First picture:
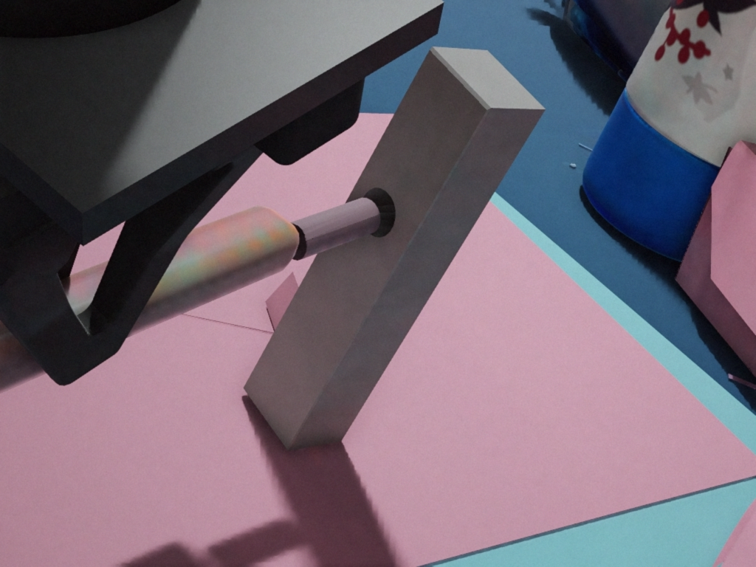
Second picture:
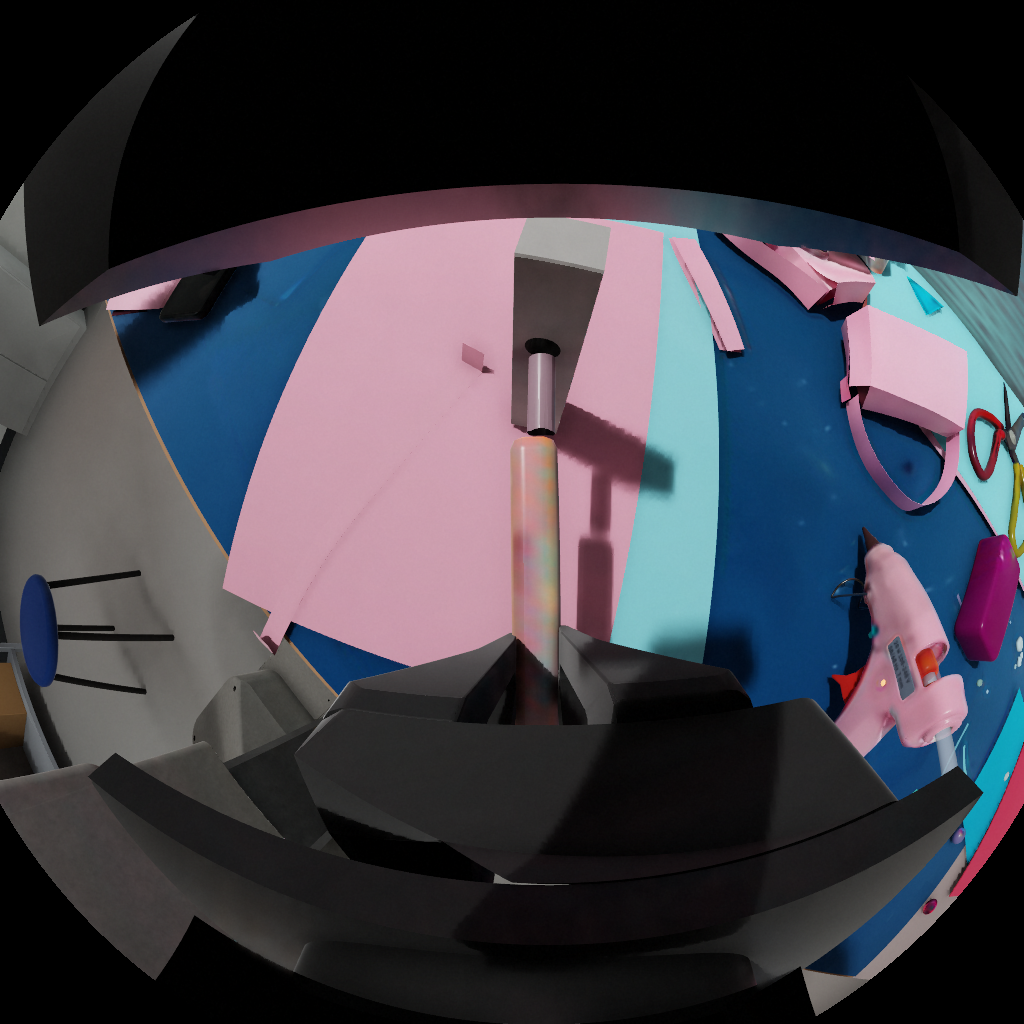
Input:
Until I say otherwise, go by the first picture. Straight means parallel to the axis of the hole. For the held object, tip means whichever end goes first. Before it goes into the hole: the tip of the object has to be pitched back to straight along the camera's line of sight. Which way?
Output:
Toward the lens
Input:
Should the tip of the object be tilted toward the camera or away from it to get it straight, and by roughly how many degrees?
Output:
Toward the camera, 6°
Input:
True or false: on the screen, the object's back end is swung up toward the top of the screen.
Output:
False
